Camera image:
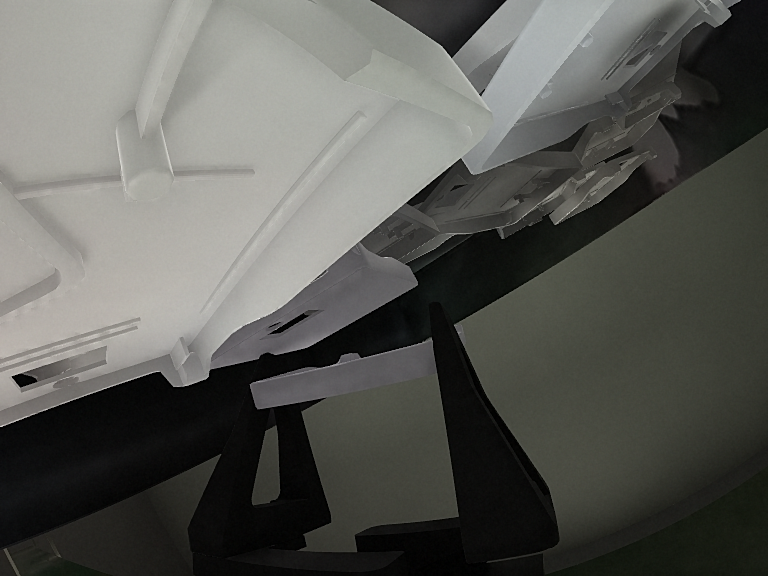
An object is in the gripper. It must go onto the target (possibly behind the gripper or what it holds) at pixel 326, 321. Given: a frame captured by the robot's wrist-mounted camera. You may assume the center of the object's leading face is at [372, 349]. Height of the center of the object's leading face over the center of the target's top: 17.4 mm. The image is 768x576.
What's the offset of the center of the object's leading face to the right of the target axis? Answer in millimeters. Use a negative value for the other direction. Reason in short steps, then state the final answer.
Leading end at [372, 349], target at [326, 321]
Gap along the axis ≈ 17.4 mm
Pushed straight on, it lands at [353, 312]
Its miss has a component of 28.4 px to the right
Scale that way ≈ 2.48 px/mm
Offset = 28.4 / 2.48 = 11.5 mm
Answer: 11.5
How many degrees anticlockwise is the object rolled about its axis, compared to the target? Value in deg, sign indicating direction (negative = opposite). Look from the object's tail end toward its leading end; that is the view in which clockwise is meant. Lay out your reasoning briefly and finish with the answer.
Across its leading end, its midline runs from [305, 366] to [450, 329]
Matched to the target, that would run from [302, 366] to [451, 328]
So it's rolled about 3° anticlockwise
Answer: 3
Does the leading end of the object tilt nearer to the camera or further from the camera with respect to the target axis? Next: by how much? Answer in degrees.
4° nearer
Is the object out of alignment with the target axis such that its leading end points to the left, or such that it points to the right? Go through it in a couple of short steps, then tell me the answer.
Leading end at [372, 349]
10 mm back along its center line: [378, 372]
If it were straight, that would be at [383, 370]
The difference has a component of 5.2 px to the left
At about 2.4 px/mm, that's 5.2 / 2.4 = 2.2 mm
Its tail end leans asin(2.2 / 10) = 13° that way, so its leading end points to the right
Answer: Right
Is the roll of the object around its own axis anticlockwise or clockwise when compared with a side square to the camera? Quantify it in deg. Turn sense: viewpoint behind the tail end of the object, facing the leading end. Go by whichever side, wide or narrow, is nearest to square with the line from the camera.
21° anticlockwise
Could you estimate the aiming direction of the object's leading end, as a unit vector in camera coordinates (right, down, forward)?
[-0.26, -0.96, 0.12]
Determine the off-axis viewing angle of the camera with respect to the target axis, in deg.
81
